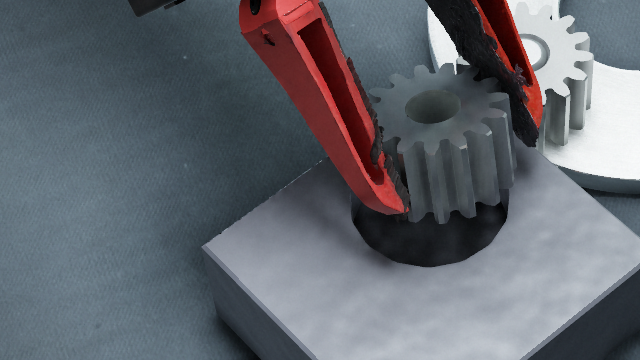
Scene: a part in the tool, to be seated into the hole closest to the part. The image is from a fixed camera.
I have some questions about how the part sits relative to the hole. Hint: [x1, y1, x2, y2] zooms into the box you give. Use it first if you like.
[310, 10, 640, 340]
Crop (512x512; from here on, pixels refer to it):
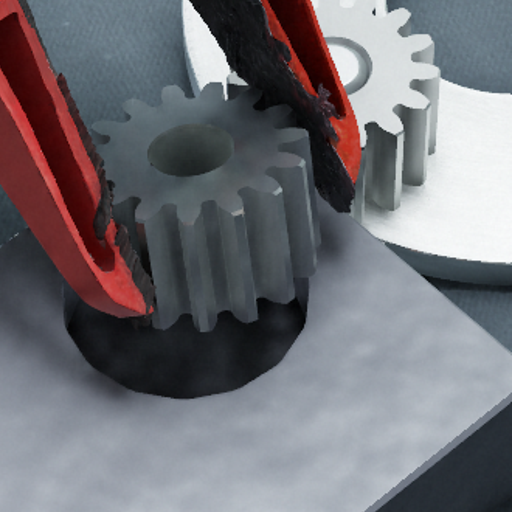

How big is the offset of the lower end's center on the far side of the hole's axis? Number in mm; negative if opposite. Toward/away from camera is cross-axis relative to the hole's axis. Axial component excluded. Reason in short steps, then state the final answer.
Lower end at (206, 258), hole at (184, 294)
Gap along the axis ≈ 8.1 mm
Pushed straight in, it lands at (207, 284)
Its miss has a component of 9.2 px to the far side
Scale that way ≈ 4.4 px/mm
Offset = 9.2 / 4.4 = 2.1 mm
=> +2.1

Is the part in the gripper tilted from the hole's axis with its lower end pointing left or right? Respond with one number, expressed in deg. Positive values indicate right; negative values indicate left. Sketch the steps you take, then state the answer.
Lower end at (206, 258)
20 mm back along its center line: (194, 173)
If it were straight, that would be at (204, 194)
The difference has a component of 9.1 px left
At about 5.57 px/mm, that's 9.1 / 5.57 = 1.6 mm
Its upper end leans asin(1.6 / 20) = 5° that way, so its lower end points right
=> +5

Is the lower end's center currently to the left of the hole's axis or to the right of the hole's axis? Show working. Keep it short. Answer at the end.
Lower end at (206, 258), hole at (184, 294)
Gap along the axis ≈ 8.1 mm
Pushed straight in, it lands at (207, 284)
Its miss has a component of 23.4 px right
Scale that way ≈ 5.36 px/mm
Offset = 23.4 / 5.36 = 4.4 mm
=> Right

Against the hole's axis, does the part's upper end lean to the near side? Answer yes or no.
No

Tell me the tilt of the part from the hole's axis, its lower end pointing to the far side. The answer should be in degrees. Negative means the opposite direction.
-16

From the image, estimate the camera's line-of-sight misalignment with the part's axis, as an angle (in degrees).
51 degrees

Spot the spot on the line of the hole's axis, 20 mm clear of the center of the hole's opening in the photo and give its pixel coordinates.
(181, 231)

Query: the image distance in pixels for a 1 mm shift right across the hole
5.4
